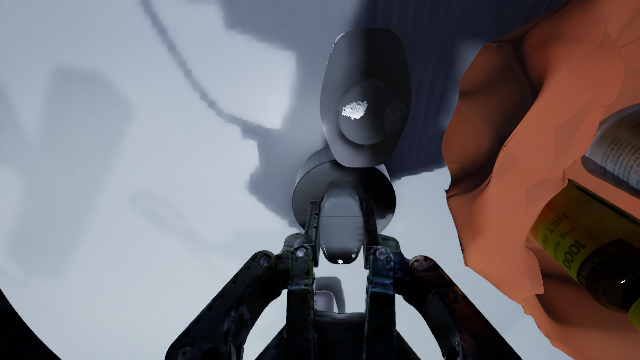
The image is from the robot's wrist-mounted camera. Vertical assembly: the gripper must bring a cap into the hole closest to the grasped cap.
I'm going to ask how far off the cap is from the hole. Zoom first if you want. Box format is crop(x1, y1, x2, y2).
crop(290, 150, 400, 260)
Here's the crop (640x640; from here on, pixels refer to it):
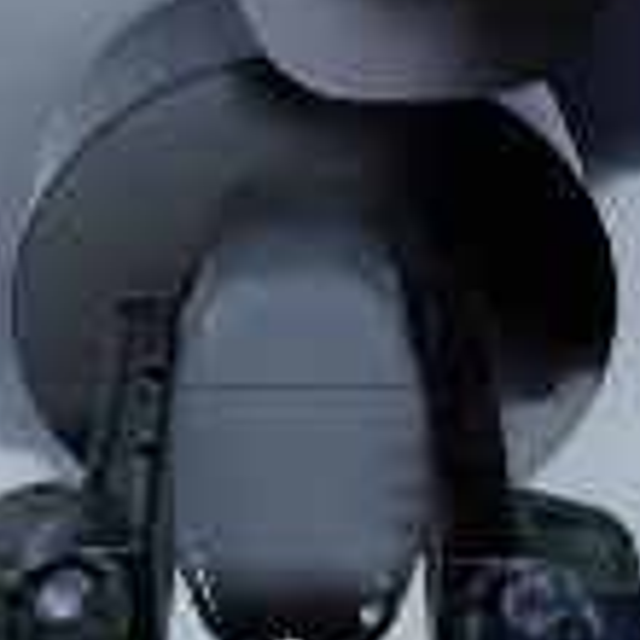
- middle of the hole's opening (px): (311, 330)
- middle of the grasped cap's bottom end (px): (296, 401)
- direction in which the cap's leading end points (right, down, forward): [0.07, -0.21, 0.98]
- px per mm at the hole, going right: 8.0
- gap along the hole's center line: 10 mm
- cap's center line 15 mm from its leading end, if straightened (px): (299, 482)
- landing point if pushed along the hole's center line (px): (294, 355)
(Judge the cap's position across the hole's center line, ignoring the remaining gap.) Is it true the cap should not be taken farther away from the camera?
Yes
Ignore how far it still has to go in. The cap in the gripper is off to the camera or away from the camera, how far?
Away from the camera, 4 mm.
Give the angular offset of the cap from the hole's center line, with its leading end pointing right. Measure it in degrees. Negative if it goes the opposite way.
0
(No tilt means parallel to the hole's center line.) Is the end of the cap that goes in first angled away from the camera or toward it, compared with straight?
away
